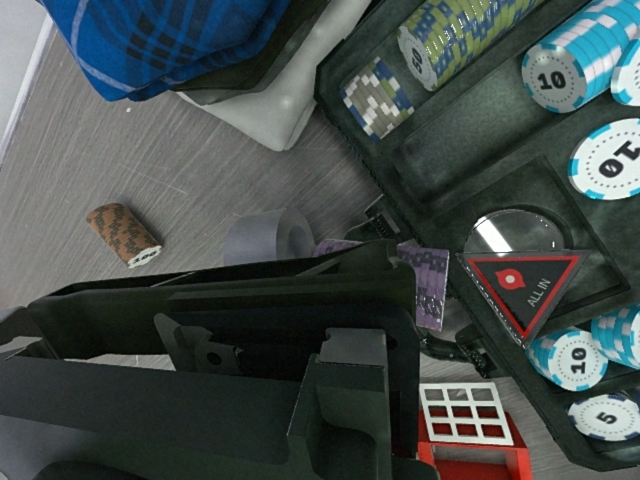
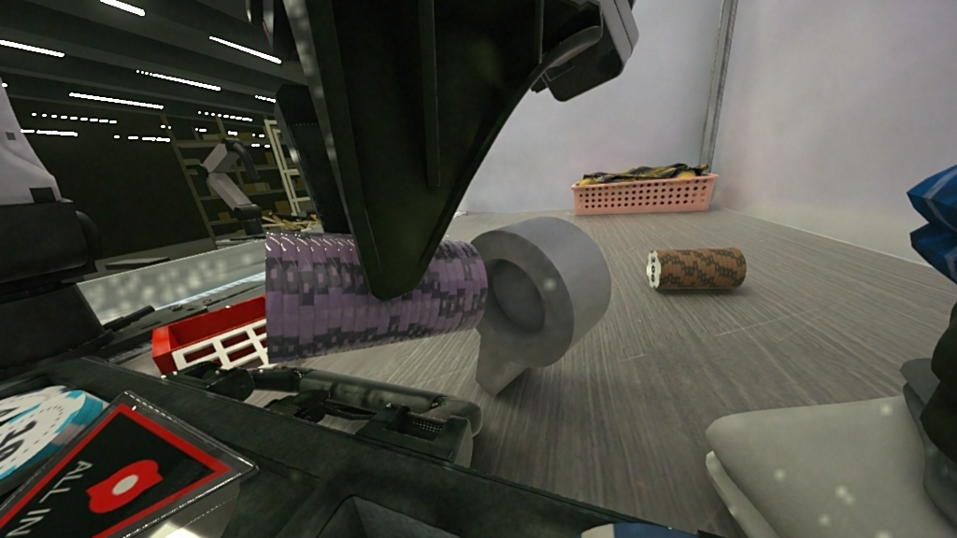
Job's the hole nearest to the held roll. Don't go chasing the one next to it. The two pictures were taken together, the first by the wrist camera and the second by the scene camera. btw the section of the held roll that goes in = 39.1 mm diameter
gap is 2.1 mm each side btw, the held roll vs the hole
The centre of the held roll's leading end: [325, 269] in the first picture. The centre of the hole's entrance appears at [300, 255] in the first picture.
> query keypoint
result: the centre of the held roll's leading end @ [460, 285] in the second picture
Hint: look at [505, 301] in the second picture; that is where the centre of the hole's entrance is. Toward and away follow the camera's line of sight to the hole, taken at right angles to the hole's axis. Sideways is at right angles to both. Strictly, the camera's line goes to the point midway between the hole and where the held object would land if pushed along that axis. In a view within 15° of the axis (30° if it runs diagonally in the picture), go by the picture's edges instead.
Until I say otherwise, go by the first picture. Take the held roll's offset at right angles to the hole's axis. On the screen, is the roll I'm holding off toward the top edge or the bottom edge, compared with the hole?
bottom

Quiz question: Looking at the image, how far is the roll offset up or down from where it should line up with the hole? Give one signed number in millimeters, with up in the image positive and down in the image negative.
-11.1 mm

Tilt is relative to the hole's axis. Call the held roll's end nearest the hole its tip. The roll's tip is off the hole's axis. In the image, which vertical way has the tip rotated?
Up

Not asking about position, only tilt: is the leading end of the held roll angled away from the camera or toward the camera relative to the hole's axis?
away

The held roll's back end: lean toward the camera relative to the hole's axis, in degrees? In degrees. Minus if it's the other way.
12

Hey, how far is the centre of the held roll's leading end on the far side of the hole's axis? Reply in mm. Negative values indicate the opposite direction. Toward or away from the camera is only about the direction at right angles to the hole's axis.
-11.4

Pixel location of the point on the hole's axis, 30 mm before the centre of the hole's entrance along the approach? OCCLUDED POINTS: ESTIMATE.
[342, 250]

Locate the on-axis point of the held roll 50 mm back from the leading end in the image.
[409, 283]

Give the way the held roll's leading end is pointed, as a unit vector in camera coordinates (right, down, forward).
[-0.86, -0.08, 0.50]

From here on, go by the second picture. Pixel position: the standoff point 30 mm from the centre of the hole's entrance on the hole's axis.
[458, 328]

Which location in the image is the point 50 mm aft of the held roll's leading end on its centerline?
[331, 293]

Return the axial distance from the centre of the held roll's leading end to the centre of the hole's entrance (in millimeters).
20.4 mm

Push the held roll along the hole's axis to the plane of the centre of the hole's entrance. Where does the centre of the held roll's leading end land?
[492, 271]

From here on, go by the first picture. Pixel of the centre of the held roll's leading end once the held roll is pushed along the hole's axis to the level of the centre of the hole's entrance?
[295, 272]
